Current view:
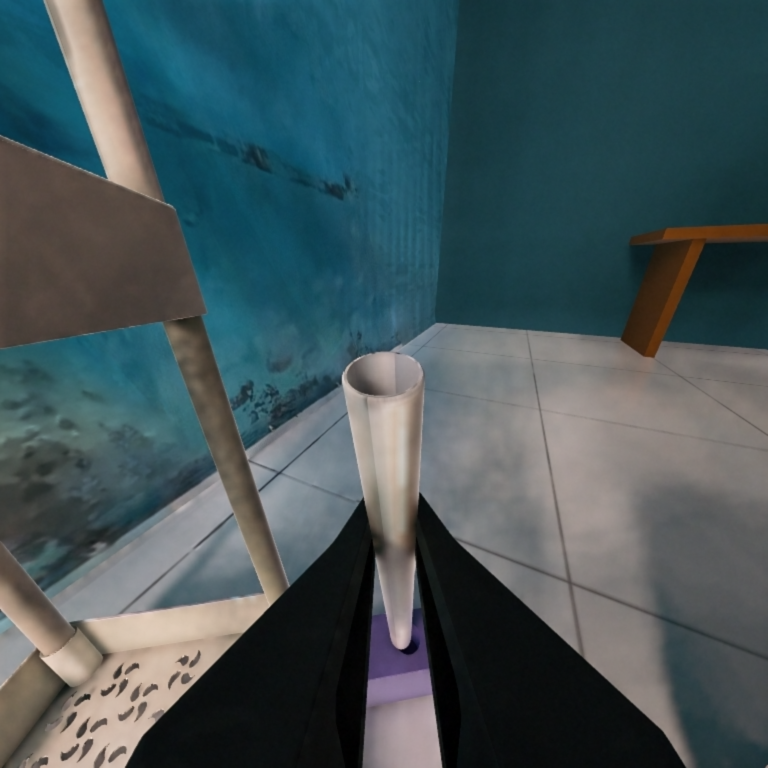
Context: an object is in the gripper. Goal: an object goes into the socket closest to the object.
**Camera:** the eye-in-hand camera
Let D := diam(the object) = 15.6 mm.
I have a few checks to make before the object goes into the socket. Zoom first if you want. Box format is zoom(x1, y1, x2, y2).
zoom(350, 550, 470, 670)
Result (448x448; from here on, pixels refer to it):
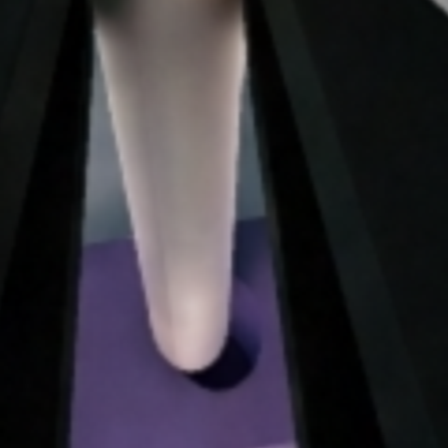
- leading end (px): [189, 316]
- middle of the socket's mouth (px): [214, 326]
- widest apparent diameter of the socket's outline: 125 px
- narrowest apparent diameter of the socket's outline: 95 px
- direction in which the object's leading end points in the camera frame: [0.05, 0.79, 0.61]
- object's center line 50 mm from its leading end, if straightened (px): [195, 175]
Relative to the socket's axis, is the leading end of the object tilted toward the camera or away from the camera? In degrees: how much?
away, 14°
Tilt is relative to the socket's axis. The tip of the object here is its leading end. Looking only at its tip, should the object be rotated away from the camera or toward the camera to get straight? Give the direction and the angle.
Toward the camera, 14°
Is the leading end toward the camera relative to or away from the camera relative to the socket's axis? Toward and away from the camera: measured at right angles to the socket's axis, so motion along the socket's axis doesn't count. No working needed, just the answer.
toward
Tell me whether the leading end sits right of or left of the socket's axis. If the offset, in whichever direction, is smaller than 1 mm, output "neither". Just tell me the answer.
left
